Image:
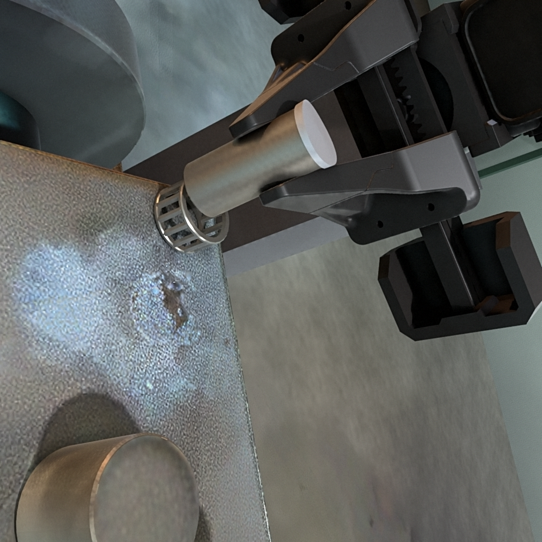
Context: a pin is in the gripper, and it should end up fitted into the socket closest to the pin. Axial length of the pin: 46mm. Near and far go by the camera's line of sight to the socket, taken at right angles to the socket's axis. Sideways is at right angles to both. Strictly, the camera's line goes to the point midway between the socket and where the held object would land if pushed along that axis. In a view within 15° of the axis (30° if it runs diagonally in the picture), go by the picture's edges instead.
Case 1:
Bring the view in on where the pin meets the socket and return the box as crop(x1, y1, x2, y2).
crop(130, 50, 350, 270)
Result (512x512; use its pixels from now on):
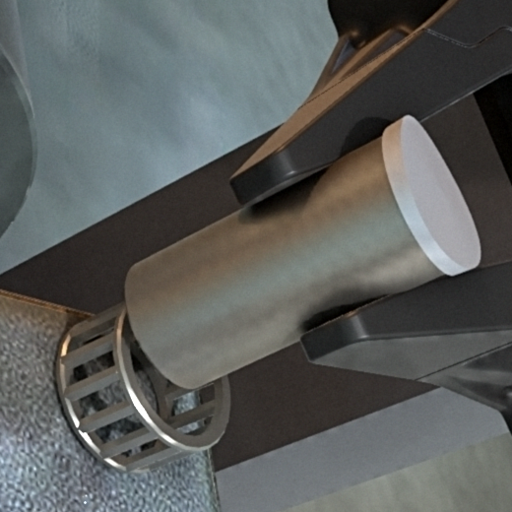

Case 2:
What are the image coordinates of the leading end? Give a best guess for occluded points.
(165, 326)

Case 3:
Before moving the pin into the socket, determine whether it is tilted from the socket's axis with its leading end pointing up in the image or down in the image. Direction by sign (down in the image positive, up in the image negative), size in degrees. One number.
1

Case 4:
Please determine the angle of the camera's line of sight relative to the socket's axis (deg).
54°

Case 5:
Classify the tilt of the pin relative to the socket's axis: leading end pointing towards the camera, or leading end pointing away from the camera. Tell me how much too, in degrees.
Towards, 7°

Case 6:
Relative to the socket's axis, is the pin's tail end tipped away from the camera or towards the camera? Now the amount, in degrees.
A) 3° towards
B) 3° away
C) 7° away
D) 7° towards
C

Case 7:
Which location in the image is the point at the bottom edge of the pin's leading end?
(194, 388)

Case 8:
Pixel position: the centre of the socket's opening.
(177, 370)

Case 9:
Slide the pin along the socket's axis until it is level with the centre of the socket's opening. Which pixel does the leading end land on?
(155, 331)

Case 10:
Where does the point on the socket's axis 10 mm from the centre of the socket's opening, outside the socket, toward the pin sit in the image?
(229, 347)

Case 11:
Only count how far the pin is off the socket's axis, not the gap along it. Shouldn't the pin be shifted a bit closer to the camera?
No

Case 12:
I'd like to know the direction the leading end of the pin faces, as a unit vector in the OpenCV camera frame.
[-0.84, 0.33, 0.42]

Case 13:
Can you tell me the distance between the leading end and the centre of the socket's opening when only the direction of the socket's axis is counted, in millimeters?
2.0 mm
